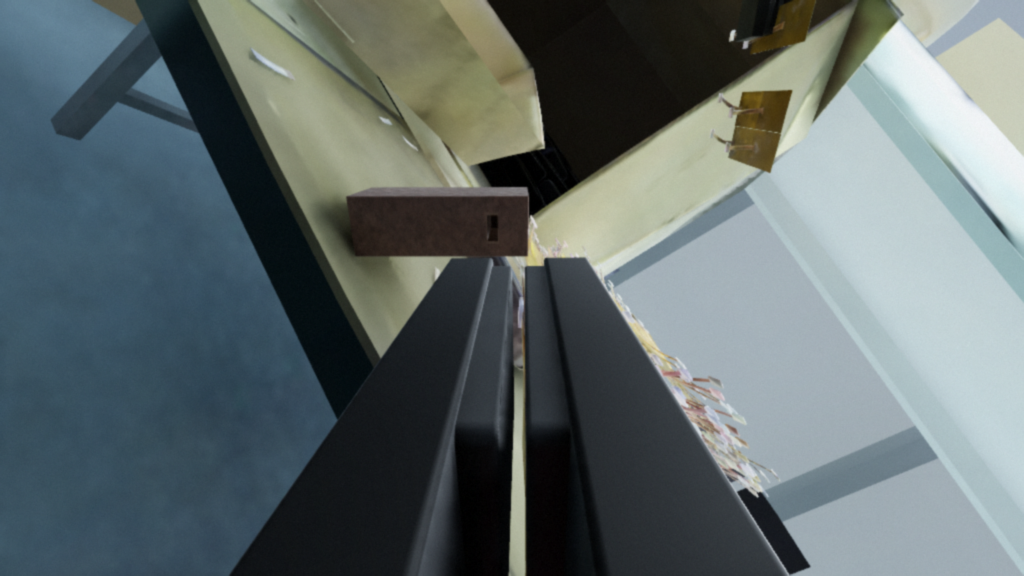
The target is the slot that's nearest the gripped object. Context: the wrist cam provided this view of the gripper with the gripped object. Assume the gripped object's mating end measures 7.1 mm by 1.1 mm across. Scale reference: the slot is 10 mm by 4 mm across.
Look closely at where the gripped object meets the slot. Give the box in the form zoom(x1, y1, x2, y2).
zoom(420, 200, 590, 370)
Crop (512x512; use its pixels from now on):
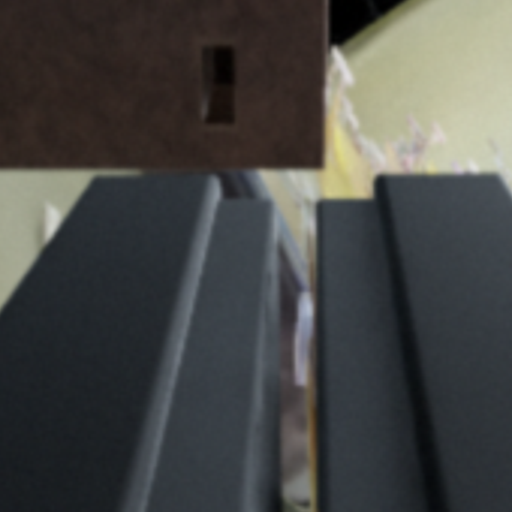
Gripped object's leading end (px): (305, 215)
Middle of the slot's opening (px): (218, 85)
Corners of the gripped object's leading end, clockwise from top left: (303, 187), (312, 188), (307, 242), (299, 241)
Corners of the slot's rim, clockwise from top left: (201, 45), (233, 45), (234, 124), (203, 124)
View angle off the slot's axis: 13 degrees
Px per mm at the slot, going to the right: 8.0
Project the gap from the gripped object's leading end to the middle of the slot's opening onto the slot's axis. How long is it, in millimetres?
Unclear when looking along the axis: probably 1 to 17 mm. A side view would help.
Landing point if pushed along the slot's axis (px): (305, 198)
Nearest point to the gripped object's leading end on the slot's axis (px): (214, 98)
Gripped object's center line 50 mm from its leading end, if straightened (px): (312, 406)
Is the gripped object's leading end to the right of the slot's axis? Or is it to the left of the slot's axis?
Right
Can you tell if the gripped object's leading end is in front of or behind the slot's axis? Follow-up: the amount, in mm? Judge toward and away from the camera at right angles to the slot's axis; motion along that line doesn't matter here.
Behind, 13.7 mm
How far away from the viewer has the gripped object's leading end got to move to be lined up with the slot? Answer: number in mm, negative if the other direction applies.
-13.7
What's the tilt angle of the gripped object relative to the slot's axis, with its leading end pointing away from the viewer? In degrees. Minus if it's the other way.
1
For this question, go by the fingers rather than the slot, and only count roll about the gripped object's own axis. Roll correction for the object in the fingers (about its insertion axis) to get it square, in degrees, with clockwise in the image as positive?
-5°
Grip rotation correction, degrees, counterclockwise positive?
+5°
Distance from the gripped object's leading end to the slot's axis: 18.4 mm
